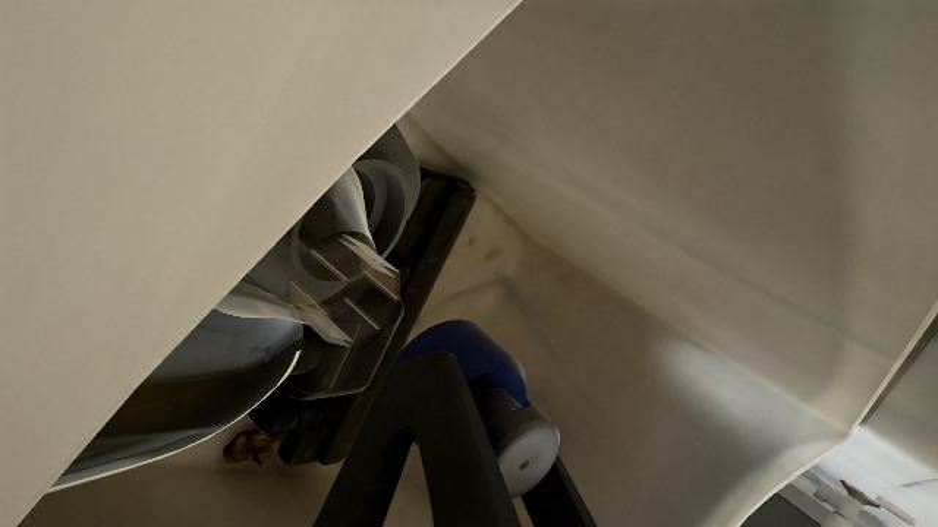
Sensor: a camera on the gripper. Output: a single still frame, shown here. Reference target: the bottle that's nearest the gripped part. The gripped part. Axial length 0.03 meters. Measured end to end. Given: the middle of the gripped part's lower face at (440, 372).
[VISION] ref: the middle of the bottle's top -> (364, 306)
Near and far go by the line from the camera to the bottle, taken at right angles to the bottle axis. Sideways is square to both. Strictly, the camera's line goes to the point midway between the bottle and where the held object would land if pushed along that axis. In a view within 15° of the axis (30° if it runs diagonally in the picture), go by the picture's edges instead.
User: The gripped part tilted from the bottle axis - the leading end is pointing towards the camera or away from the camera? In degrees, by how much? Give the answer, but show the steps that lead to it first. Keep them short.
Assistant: If it were straight, the gripped part would be seen about 63° from end-on
It's seen about 49° from end-on
Its back end leans 63 - 49 = 14° towards the camera, so its leading end points away from the camera
Final answer: 14° away

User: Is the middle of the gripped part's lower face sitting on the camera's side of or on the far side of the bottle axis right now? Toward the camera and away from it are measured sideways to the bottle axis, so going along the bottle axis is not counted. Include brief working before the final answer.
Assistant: Leading end at (440, 372), bottle at (364, 306)
Gap along the axis ≈ 17.4 mm
Pushed straight on, it lands at (389, 327)
Its miss has a component of 33.2 px away from the camera
Scale that way ≈ 2.58 px/mm
Offset = 33.2 / 2.58 = 12.9 mm
Final answer: Far side

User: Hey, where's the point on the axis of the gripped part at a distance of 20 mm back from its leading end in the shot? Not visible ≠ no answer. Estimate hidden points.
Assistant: (492, 430)

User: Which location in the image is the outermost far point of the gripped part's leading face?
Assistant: (467, 398)

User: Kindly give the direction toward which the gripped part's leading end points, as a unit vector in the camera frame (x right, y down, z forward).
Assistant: [-0.54, -0.44, 0.72]

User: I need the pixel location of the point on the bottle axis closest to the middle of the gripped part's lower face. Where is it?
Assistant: (417, 353)

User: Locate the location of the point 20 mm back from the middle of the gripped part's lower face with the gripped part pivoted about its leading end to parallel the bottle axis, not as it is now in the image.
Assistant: (506, 432)
